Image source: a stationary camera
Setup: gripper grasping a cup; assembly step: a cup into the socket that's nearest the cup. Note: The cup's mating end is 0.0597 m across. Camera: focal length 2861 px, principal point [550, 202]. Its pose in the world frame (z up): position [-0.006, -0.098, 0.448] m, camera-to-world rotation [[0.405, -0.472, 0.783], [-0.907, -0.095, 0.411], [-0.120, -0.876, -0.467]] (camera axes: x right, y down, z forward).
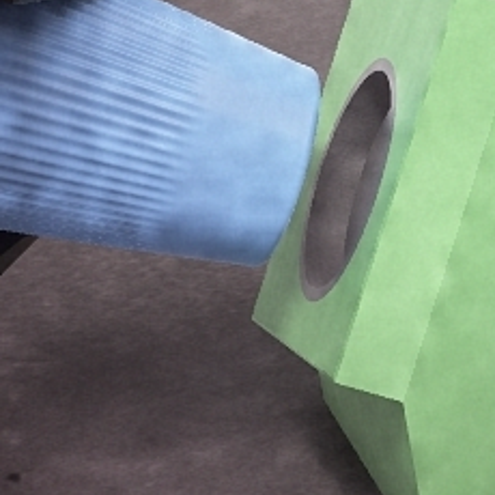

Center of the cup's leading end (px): [287, 169]
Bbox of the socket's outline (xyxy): [304, 70, 391, 288]
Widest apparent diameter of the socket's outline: 228 px
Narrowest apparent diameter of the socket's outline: 58 px
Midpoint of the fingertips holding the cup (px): [72, 103]
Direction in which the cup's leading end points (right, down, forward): [0.92, 0.27, 0.28]
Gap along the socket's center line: 15.3 mm
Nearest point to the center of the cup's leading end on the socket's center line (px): [295, 163]
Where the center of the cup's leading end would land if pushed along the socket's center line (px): [339, 184]

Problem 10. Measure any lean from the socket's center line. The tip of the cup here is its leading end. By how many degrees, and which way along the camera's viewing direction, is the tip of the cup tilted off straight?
2.4° toward the camera

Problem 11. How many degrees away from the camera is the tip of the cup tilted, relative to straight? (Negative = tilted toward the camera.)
-2.4°

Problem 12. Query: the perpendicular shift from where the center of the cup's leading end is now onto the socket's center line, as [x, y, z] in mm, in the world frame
[-3.0, -4.7, 3.8]

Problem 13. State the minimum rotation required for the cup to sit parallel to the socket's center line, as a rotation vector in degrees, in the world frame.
[2, 0, 2]

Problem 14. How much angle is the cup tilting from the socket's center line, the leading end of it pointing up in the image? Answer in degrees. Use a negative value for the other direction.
+0.8

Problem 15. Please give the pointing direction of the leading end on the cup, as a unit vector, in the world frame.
[0.46, -0.75, -0.48]

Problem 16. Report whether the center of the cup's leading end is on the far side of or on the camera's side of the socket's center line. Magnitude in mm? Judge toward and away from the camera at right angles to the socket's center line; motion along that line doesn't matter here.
Hard to tell from this view: probably between 2.0 mm to the far side and 12.0 mm to the far side. I'd look again from closer, or from another side.

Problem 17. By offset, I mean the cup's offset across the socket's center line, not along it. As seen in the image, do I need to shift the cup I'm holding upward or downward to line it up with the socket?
upward

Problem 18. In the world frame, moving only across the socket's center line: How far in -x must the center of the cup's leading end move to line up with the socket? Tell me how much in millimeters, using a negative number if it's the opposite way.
+3.0
